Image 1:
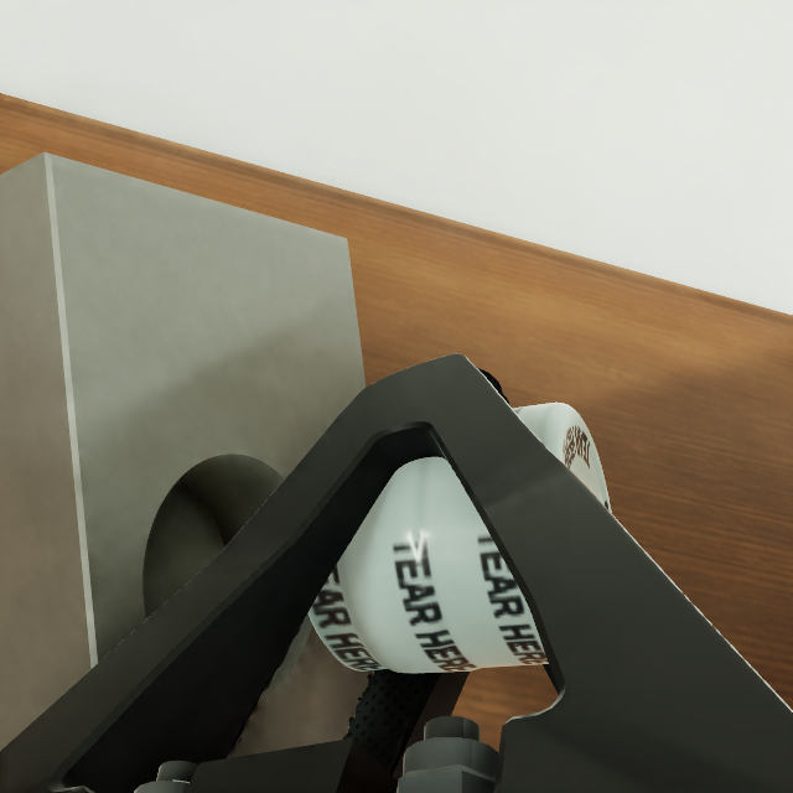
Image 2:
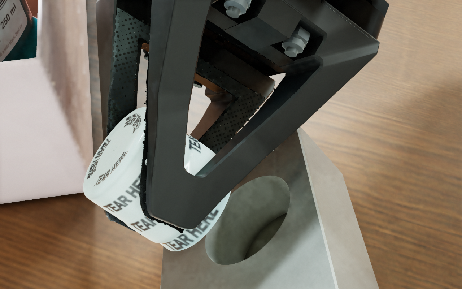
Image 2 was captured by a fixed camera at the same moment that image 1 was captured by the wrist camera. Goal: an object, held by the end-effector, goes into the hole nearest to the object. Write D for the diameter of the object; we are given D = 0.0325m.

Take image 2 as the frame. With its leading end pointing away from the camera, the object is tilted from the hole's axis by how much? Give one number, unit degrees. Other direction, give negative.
-3
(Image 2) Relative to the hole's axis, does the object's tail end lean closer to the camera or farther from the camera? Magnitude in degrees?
3 degrees farther
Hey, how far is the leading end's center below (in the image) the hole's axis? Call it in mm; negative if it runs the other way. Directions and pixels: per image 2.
7
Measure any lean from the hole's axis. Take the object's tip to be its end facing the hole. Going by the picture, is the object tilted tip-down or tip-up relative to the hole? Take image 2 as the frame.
tip-up
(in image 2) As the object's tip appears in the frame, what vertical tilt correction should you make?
Tip tilted down
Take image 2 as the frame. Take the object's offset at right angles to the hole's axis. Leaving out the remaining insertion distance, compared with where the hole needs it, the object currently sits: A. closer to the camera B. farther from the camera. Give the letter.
B
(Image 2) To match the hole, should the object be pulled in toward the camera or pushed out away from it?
Pulled in
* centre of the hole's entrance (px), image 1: (241, 575)
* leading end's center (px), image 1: (354, 549)
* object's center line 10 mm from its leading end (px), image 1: (420, 543)
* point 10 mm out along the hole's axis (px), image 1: (296, 572)
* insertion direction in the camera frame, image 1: [-0.83, 0.16, 0.53]
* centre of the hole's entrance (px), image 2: (246, 218)
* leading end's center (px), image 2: (199, 206)
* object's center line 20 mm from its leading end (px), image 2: (148, 172)
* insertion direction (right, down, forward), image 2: [0.62, 0.63, 0.47]
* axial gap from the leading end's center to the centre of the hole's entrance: 14 mm
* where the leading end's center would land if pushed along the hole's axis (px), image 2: (228, 233)
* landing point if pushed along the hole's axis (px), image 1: (274, 555)
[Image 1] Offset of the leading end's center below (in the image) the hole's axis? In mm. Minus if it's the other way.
-3
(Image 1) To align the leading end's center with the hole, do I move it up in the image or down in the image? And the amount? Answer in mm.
3 mm down
